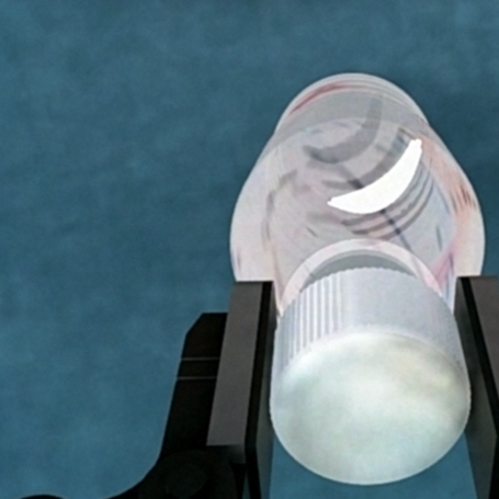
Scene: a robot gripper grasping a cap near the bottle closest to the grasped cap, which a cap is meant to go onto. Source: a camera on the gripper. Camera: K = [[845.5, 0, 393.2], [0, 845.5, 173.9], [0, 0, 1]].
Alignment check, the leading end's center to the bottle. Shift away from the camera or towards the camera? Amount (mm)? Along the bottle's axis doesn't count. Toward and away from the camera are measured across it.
0.1 mm away
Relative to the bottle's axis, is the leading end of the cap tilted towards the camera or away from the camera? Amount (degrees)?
13.9° towards
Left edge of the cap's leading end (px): (274, 351)
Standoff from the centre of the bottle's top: 12.6 mm
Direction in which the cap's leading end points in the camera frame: [-0.07, -0.43, 0.90]
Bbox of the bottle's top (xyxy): [279, 239, 444, 396]
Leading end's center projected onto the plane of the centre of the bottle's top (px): (365, 318)
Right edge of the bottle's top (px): (445, 313)
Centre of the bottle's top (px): (362, 319)
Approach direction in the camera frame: [-0.06, -0.20, 0.98]
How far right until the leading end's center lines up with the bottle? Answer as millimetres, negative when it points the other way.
-0.5
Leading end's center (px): (366, 344)
